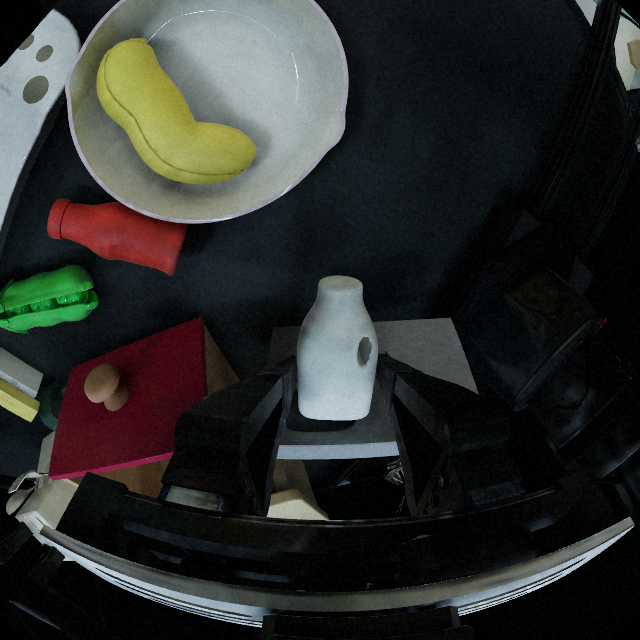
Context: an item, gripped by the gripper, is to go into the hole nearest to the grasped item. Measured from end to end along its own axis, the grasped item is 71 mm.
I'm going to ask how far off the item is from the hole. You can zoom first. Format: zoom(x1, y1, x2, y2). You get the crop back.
zoom(250, 180, 530, 460)
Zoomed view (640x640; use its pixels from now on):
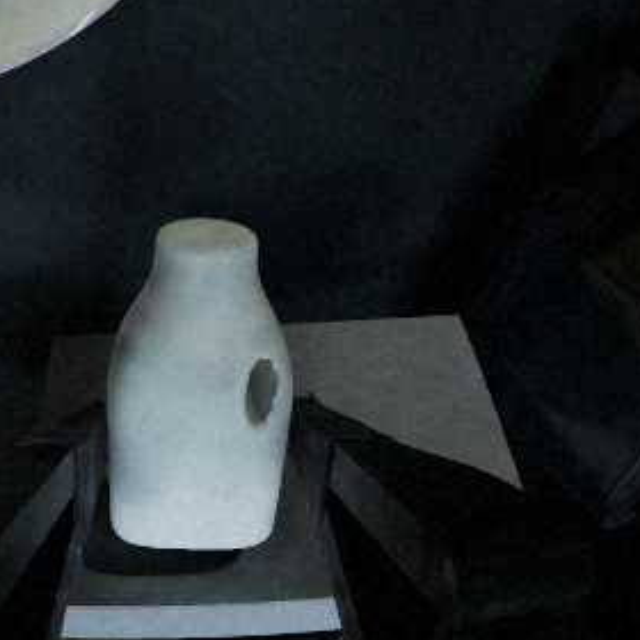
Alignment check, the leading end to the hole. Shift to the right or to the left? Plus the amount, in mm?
left, 8.6 mm
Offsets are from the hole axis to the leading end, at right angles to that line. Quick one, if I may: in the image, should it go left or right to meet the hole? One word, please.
left
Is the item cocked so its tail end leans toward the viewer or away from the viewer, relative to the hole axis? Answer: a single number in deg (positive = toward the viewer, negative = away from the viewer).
-16
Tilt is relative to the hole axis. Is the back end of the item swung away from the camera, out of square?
Yes
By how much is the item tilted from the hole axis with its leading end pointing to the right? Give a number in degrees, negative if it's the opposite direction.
-8
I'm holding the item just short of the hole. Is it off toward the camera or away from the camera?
It's off toward the camera.
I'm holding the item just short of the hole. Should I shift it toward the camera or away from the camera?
I should shift it away from the camera.
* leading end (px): (192, 508)
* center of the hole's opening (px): (158, 514)
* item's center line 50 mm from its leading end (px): (202, 329)
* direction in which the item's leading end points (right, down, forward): [-0.02, 0.89, 0.46]
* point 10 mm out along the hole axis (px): (154, 494)
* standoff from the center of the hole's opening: 4.8 mm
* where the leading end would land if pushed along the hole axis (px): (193, 517)
